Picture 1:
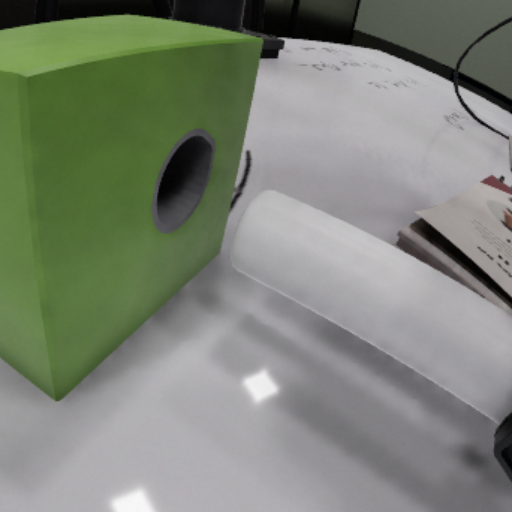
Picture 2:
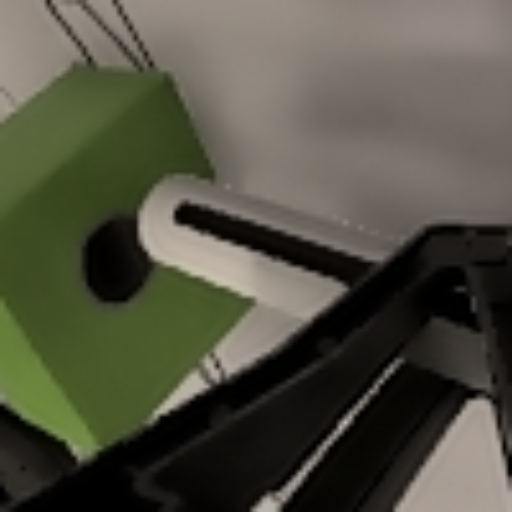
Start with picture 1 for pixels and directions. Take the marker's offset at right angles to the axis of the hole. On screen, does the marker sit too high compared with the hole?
No

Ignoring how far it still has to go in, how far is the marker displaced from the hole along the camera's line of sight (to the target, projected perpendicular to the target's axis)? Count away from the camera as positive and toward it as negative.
+10 mm

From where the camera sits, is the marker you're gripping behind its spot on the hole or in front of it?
Behind

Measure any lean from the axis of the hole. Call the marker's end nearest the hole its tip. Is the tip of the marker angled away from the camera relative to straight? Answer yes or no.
yes
